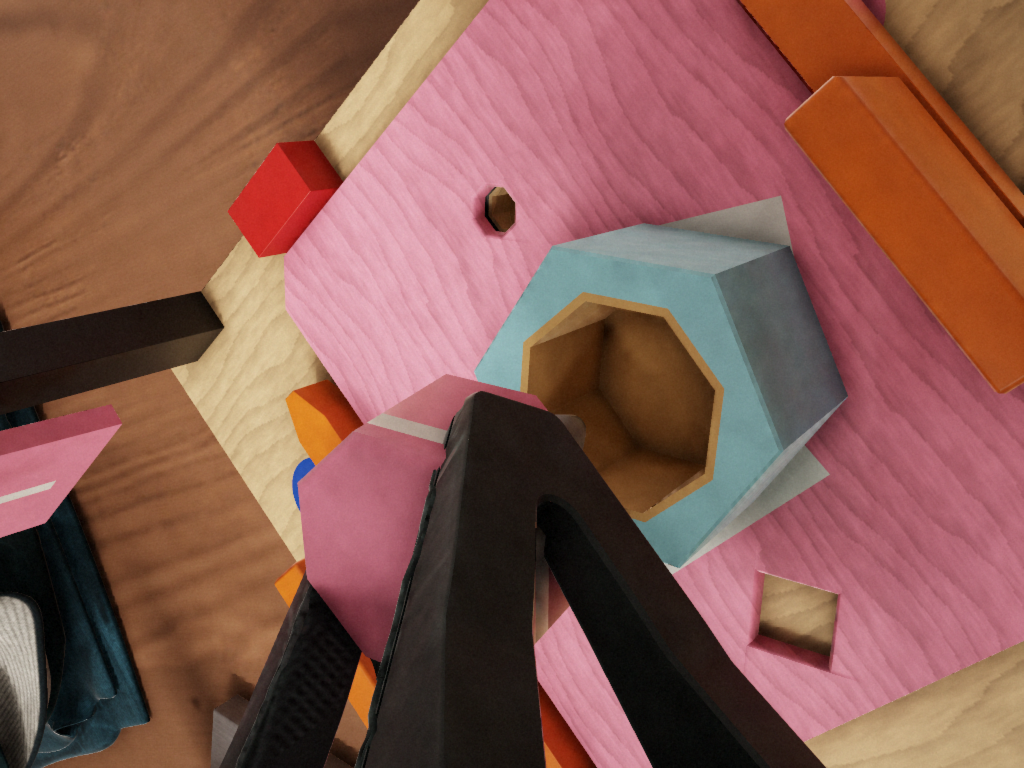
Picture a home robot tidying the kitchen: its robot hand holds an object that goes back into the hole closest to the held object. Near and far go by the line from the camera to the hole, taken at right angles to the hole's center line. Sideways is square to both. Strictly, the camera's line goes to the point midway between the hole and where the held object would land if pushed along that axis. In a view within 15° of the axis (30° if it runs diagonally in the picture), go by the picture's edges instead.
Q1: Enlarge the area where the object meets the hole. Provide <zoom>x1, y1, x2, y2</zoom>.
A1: <zoom>230, 188, 810, 768</zoom>
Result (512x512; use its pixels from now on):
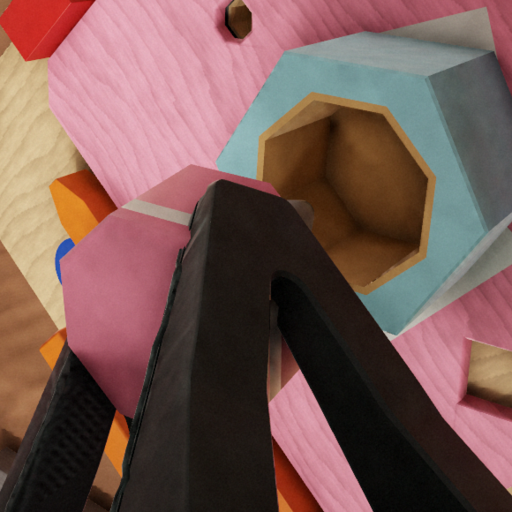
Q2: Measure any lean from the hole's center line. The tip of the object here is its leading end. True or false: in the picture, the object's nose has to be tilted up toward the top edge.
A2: False
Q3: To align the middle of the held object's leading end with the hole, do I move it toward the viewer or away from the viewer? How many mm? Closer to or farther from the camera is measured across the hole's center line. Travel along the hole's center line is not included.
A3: away, 1 mm
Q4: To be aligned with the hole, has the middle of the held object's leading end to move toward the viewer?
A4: no
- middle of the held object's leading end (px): [304, 210]
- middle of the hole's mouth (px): [339, 194]
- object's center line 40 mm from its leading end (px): [166, 324]
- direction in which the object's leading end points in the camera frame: [0.51, -0.35, 0.78]
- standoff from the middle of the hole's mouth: 15 mm
